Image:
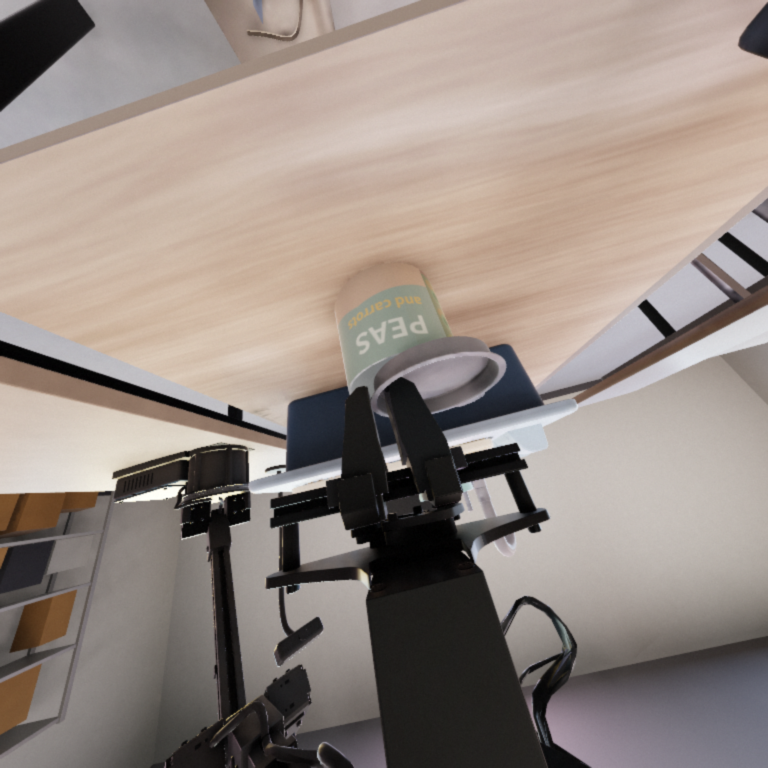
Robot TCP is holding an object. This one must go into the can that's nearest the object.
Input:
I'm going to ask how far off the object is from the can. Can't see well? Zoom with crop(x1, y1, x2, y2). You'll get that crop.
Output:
crop(310, 220, 590, 500)
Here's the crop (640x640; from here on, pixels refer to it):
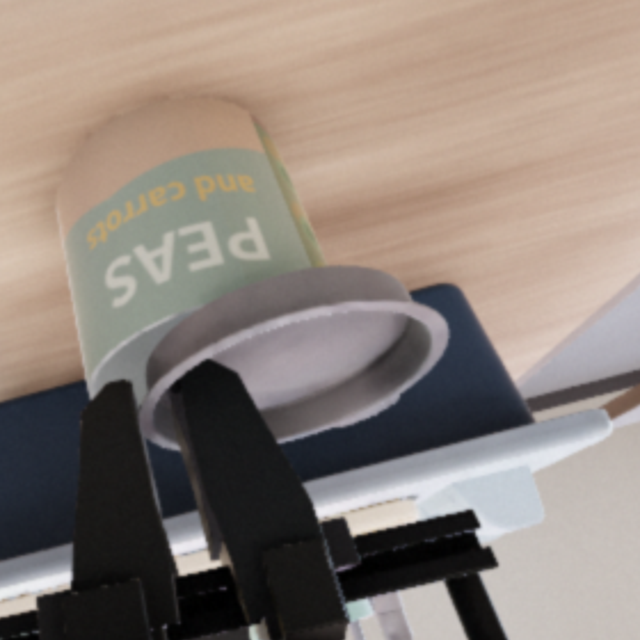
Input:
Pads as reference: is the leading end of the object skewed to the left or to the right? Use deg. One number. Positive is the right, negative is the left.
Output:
0
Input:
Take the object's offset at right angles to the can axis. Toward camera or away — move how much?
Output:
5 mm away from the camera.
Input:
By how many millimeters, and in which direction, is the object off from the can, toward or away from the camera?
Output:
5 mm toward the camera
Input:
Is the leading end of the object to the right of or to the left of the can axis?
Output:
right
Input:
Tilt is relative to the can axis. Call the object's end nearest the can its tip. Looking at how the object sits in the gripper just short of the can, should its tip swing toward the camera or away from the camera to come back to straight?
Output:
Its tip should swing 2° toward the camera.
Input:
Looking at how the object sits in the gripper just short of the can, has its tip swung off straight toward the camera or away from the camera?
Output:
Its tip has swung 2° away from the camera.
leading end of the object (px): (275, 352)
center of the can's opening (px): (220, 369)
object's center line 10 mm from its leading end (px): (288, 392)
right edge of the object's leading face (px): (408, 310)
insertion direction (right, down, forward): [-0.22, -0.88, 0.41]
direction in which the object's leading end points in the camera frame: [-0.21, -0.87, 0.45]
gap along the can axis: 2 mm
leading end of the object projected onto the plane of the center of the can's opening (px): (272, 343)
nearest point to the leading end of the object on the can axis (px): (222, 378)
